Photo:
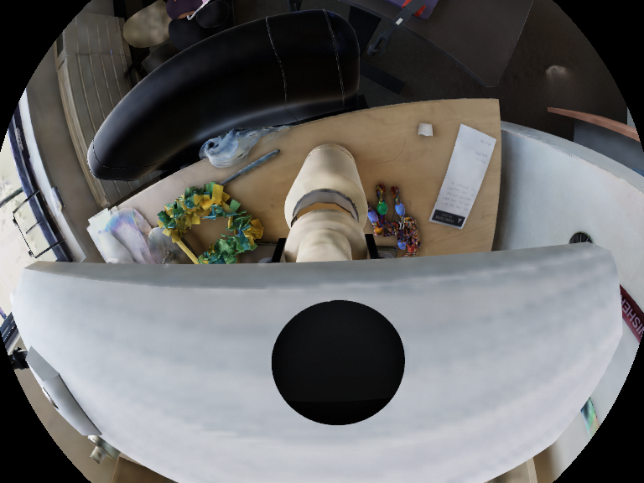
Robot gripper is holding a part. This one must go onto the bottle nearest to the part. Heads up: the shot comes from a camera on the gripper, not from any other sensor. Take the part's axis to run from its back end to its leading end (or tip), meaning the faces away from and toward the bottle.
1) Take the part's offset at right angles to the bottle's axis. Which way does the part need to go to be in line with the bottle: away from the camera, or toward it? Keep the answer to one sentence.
It needs to go toward the camera.
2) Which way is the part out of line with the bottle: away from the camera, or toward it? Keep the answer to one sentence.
It is out of line away from the camera.
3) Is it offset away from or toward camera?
Away
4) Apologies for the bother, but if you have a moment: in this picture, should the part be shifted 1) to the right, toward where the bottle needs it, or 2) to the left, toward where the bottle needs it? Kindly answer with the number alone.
2
